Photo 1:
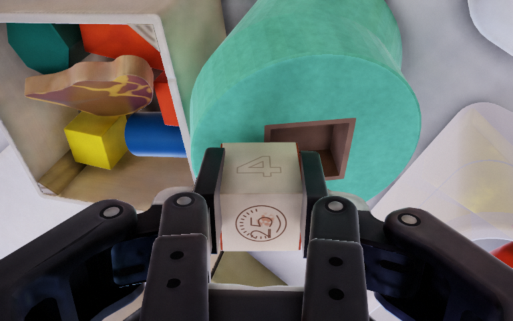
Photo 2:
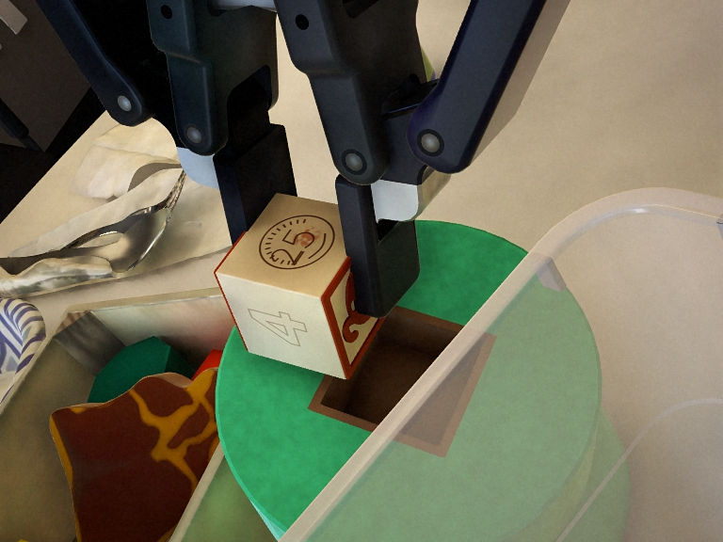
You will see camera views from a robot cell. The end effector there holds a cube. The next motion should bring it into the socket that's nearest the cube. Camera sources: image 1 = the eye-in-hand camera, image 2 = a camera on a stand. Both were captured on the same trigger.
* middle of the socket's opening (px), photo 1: (307, 153)
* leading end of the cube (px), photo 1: (259, 171)
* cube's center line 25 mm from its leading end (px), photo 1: (259, 214)
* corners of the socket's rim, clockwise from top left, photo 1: (270, 129), (349, 122), (339, 175), (268, 182)
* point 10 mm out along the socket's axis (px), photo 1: (312, 170)
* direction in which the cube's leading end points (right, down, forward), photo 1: [0.00, -0.60, 0.80]
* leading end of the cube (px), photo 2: (323, 323)
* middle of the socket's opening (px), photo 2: (402, 372)
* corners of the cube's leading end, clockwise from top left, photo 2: (300, 272), (399, 295), (349, 381), (246, 352)
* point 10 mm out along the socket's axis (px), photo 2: (398, 352)
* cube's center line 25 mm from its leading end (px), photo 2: (299, 254)
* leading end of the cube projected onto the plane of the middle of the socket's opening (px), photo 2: (329, 341)
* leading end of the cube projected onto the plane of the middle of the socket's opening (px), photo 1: (256, 155)

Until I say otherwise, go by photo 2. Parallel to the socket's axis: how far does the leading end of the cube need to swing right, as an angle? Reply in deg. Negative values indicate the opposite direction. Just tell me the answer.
0

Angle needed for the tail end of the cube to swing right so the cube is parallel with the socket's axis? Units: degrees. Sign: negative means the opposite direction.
0

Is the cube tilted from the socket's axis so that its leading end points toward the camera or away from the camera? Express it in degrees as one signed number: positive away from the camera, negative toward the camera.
-10

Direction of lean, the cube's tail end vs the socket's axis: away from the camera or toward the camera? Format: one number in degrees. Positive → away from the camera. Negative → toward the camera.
10

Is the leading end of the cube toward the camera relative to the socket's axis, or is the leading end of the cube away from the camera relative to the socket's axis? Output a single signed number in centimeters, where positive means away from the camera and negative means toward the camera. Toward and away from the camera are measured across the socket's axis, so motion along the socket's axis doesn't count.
1.47

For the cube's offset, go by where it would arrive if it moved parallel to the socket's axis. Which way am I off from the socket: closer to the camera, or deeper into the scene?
Deeper into the scene.

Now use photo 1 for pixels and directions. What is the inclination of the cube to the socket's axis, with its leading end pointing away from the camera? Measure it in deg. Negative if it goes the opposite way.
9
